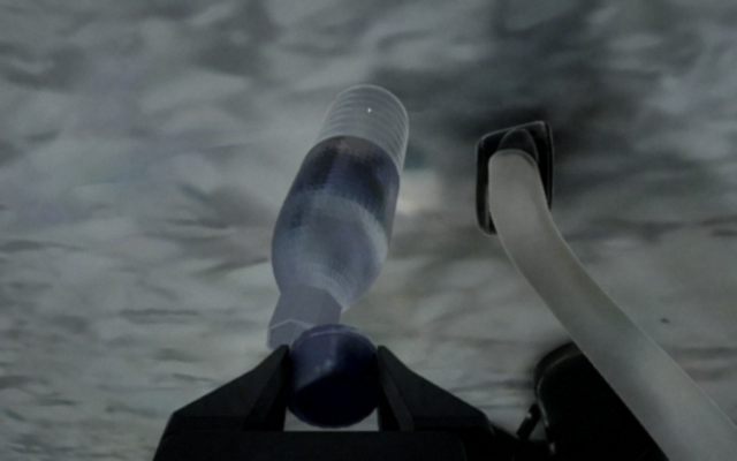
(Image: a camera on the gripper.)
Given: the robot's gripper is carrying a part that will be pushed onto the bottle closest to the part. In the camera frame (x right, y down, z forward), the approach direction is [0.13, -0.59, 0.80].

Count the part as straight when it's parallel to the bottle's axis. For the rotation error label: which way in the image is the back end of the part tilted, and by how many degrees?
Right, 9°

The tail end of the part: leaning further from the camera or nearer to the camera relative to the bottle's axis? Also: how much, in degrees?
Nearer, 3°

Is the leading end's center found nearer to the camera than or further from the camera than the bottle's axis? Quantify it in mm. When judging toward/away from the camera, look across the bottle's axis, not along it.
Nearer, 12.7 mm

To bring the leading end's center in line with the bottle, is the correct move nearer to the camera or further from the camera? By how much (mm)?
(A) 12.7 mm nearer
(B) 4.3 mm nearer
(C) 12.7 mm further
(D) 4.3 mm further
C

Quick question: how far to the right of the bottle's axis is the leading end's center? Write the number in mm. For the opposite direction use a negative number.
14.0

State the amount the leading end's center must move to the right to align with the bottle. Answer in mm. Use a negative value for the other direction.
-14.0
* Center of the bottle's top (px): x=299, y=344
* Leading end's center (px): x=333, y=351
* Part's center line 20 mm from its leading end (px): x=332, y=394
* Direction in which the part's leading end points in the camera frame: [-0.03, -0.58, 0.81]
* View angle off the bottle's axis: 50°
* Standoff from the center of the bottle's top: 9.9 mm
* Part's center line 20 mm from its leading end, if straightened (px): x=323, y=394
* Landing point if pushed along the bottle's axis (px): x=337, y=333
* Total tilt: 9°
